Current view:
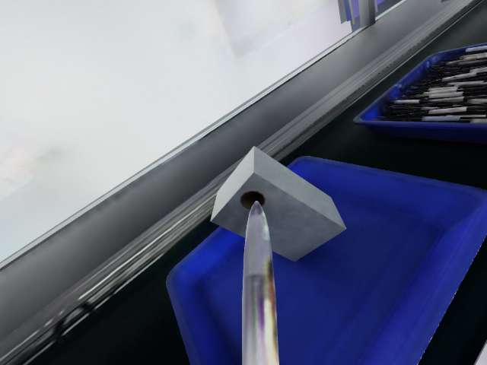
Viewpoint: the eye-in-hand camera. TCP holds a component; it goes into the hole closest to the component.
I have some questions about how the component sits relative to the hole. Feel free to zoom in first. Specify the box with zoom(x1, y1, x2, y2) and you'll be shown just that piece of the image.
zoom(200, 140, 320, 260)
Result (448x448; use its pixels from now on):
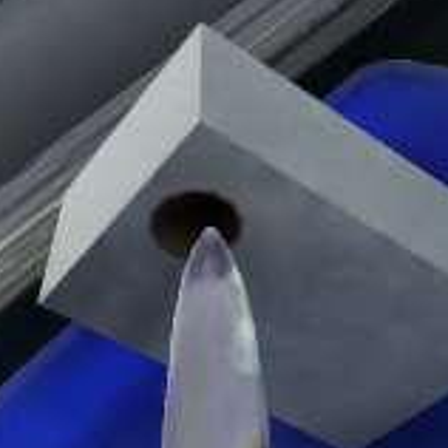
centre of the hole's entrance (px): (196, 226)
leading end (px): (210, 230)
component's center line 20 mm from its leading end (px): (212, 302)
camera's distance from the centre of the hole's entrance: 14.2 cm
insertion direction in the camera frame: [0.05, -0.59, 0.81]
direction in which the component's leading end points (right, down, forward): [0.04, -0.51, 0.86]
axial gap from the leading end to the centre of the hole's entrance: 3 mm
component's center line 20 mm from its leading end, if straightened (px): (211, 310)
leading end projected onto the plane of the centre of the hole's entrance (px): (210, 219)

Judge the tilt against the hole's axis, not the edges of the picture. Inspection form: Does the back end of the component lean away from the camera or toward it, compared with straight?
The back end leans 5° toward the camera.

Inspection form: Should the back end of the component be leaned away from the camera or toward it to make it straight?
The back end should be leaned 5° away from the camera.

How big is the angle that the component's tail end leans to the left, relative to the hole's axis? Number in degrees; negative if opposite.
0

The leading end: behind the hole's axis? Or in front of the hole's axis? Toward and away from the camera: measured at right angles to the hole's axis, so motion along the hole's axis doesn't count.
in front
